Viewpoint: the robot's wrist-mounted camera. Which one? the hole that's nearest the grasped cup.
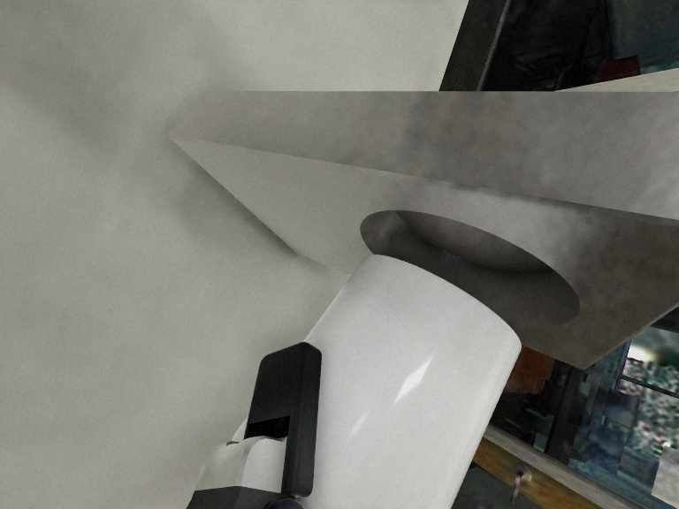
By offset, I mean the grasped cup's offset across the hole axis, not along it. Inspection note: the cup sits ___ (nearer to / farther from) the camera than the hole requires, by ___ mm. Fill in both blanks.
Farther from, 20.6 mm
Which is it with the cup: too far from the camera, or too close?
Too far from the camera, 20.6 mm.
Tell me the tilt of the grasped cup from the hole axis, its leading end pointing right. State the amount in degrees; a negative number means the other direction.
5.2
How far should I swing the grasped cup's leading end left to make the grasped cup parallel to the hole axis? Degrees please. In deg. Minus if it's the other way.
5.2
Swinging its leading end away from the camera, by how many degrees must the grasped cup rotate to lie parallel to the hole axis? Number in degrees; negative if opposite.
0.4
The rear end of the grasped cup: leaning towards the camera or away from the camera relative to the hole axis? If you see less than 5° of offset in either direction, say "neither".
neither
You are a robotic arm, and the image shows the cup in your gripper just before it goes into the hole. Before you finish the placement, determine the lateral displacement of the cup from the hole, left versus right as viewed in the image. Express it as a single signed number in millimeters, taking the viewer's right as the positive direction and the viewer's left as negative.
-1.5 mm
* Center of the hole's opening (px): [452, 273]
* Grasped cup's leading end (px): [434, 302]
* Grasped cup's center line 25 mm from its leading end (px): [401, 357]
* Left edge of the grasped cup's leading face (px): [364, 262]
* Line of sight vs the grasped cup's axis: 76.3°
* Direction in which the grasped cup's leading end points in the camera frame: [0.56, -0.80, 0.20]
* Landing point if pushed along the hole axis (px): [441, 287]
